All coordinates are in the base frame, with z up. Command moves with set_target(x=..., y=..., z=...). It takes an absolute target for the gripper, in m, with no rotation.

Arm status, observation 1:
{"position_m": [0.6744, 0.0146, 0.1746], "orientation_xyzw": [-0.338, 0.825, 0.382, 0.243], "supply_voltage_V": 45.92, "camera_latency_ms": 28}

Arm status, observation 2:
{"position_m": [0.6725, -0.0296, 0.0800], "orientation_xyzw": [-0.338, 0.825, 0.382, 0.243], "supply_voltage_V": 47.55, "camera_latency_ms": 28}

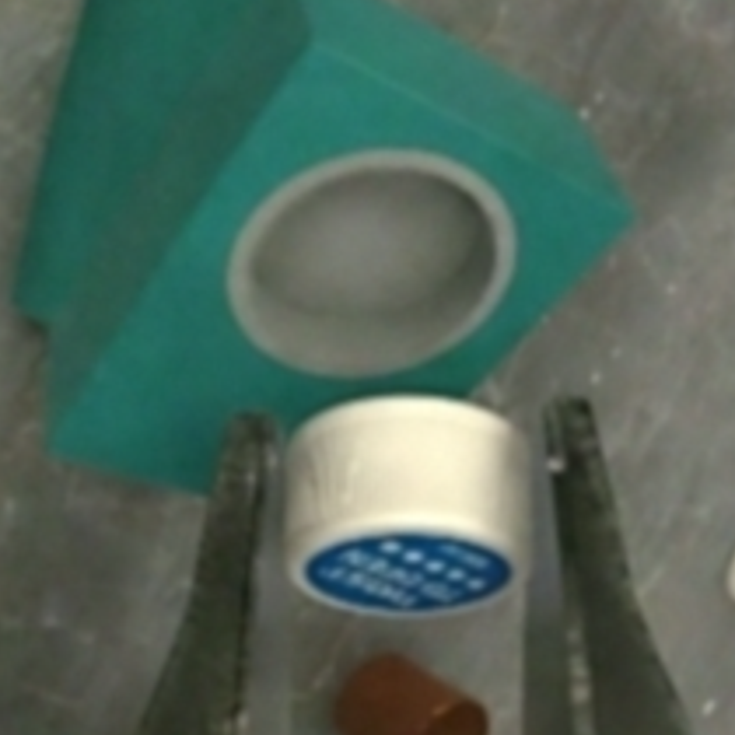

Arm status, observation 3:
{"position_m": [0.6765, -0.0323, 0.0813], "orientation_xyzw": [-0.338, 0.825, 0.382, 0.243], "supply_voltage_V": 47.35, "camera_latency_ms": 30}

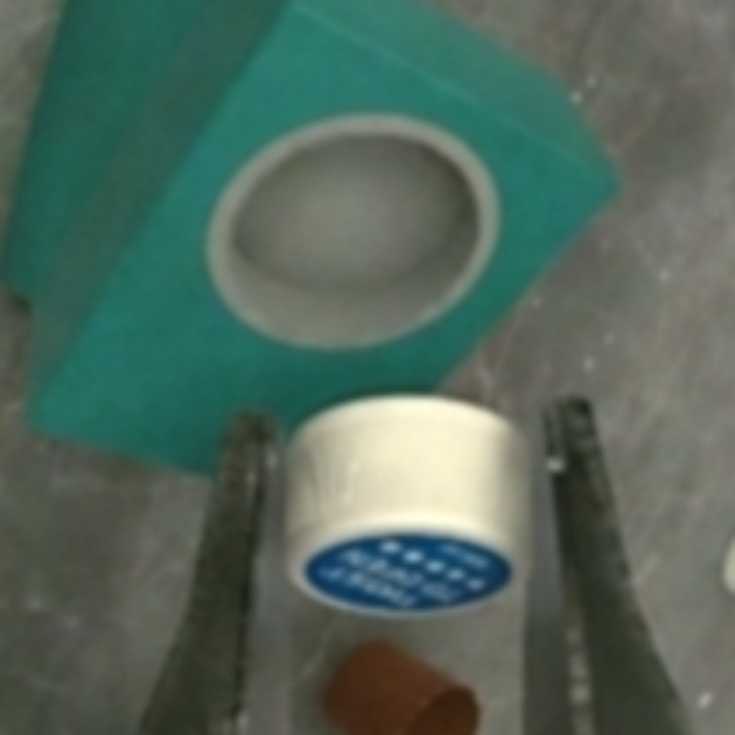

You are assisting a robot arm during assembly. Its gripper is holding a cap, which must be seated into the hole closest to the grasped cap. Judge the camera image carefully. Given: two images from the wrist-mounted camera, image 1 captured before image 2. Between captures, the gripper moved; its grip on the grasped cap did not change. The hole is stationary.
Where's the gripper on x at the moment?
0.6765 m
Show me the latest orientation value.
[-0.338, 0.825, 0.382, 0.243]
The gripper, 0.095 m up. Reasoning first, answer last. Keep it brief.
Now at [0.6765, -0.0323, 0.0813]
Move by [0.0000, 0.0000, 0.0950]
x: 0.6765 + 0.0000 = 0.6765
y: -0.0323 + 0.0000 = -0.0323
z: 0.0813 + 0.0950 = 0.1763
Answer: set_target(x=0.6765, y=-0.0323, z=0.1763)
